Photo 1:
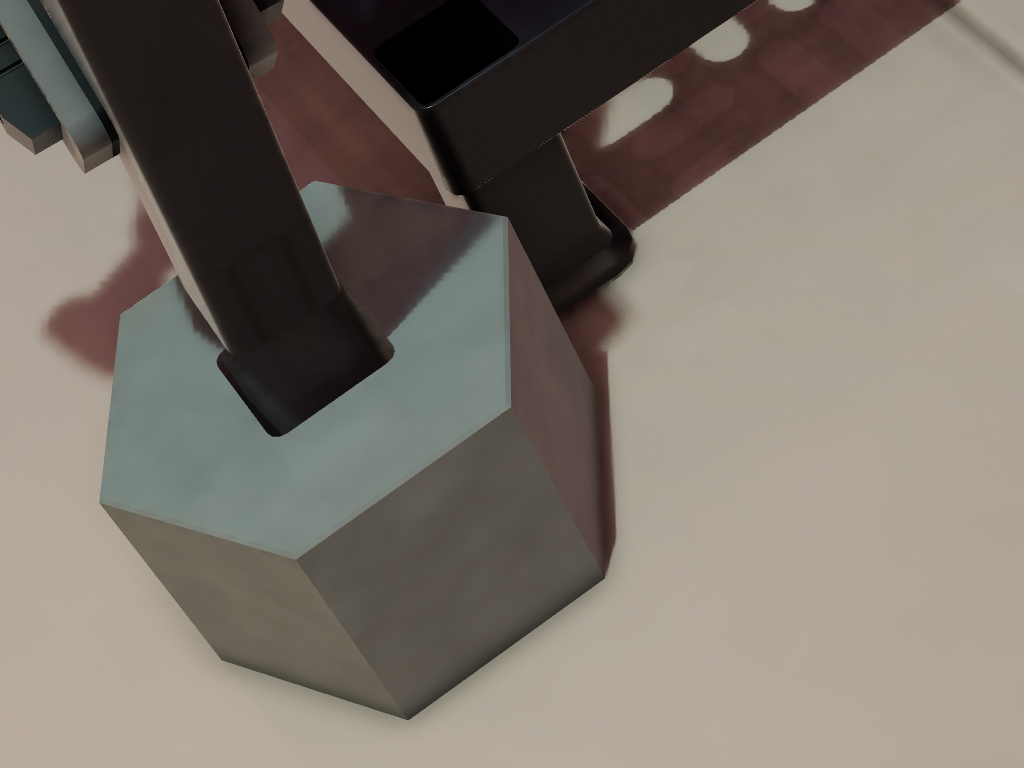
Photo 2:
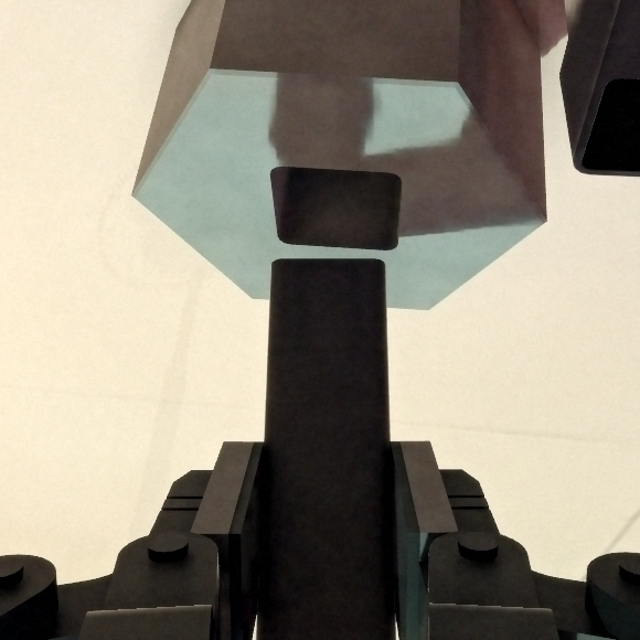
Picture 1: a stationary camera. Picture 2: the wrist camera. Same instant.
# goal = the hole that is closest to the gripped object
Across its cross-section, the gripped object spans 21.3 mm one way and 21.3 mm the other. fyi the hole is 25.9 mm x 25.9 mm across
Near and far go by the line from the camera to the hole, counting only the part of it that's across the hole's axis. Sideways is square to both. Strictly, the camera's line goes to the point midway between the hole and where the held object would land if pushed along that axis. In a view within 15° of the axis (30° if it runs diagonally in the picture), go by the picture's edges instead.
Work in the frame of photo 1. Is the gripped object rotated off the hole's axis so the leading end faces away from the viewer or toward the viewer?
away
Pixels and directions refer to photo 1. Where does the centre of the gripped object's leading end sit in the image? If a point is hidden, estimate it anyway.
[262, 288]
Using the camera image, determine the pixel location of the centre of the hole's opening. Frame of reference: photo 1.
[304, 356]
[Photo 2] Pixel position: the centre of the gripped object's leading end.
[328, 285]
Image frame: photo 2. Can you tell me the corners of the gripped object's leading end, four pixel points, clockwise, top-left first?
[270, 257], [386, 257], [381, 310], [276, 310]
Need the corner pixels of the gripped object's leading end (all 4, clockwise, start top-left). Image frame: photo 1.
[180, 283], [289, 220], [345, 294], [233, 359]
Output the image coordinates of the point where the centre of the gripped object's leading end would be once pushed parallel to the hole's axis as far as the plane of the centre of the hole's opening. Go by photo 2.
[337, 210]
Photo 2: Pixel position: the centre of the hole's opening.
[336, 210]
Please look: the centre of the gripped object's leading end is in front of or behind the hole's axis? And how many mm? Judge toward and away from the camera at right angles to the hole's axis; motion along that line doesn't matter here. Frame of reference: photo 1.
in front, 0.1 mm
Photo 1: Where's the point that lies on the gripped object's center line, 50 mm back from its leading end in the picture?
[165, 77]
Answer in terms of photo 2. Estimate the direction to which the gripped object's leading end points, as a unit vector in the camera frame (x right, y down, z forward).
[-0.01, -0.88, 0.48]
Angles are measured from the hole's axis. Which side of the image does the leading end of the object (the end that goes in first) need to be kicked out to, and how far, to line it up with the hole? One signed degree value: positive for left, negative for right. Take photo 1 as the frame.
-5°
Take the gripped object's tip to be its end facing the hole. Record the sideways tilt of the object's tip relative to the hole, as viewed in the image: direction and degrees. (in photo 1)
Left, 5°
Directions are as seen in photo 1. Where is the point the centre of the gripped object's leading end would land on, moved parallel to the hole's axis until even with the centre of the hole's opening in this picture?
[304, 356]
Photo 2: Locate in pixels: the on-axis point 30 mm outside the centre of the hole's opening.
[322, 337]
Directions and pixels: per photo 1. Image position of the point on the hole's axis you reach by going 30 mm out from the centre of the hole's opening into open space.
[233, 243]
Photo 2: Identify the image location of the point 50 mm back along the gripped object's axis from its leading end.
[327, 546]
